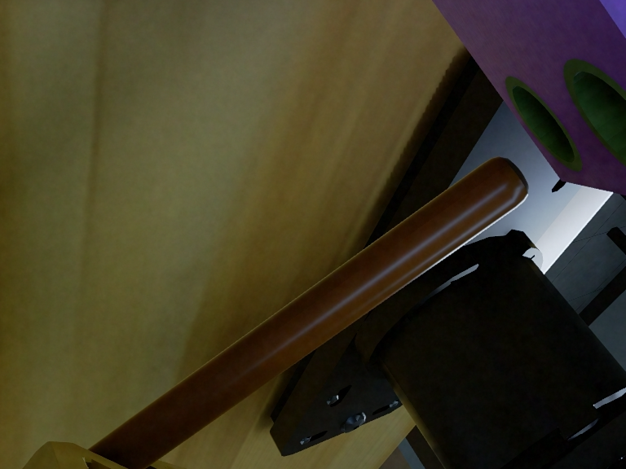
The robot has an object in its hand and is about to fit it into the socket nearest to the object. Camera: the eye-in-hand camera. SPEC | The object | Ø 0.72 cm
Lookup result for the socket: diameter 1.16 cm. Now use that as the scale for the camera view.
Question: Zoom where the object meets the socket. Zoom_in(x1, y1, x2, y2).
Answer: zoom_in(330, 80, 610, 360)
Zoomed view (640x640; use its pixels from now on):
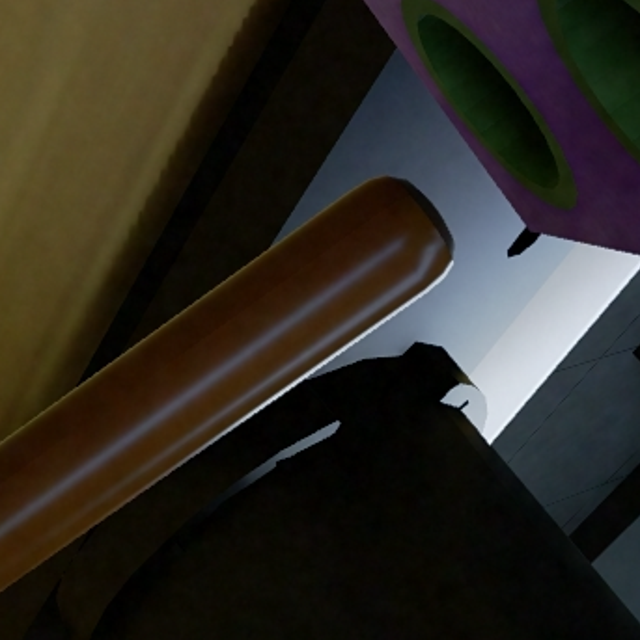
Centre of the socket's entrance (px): [486, 101]
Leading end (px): [433, 209]
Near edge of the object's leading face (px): [442, 204]
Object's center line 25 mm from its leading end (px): [77, 462]
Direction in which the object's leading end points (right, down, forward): [0.80, -0.59, -0.11]
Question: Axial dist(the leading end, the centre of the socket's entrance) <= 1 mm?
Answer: No
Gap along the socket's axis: 4.6 mm
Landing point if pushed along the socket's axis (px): [500, 160]
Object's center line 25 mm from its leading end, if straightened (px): [81, 468]
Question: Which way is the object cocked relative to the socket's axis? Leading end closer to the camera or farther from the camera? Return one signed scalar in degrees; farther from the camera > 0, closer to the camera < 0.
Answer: 0
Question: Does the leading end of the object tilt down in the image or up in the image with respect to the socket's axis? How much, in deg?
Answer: Down, 1°
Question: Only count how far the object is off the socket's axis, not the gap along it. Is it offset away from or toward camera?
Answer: Away
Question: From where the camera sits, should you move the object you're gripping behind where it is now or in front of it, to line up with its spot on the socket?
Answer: In front
